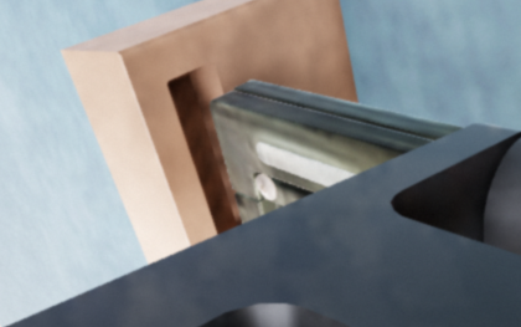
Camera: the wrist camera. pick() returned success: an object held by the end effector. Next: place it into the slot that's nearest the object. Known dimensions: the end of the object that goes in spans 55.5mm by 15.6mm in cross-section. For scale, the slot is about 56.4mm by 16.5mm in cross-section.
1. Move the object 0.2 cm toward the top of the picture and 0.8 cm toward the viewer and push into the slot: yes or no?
No. Tilt the object's rear end 7° toward the top of the picture and 4° away from the viewer, pivoting on its leading end. Then make that move, and slide it straight in.
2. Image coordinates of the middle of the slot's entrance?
[221, 167]
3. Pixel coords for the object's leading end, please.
[253, 179]
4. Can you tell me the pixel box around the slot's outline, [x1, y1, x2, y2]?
[166, 60, 265, 265]
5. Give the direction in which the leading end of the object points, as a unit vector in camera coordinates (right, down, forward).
[-0.76, -0.26, 0.60]
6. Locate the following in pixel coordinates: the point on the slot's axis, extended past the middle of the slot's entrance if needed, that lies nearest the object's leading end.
[234, 169]
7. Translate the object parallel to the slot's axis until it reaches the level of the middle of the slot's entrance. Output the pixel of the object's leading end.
[240, 176]
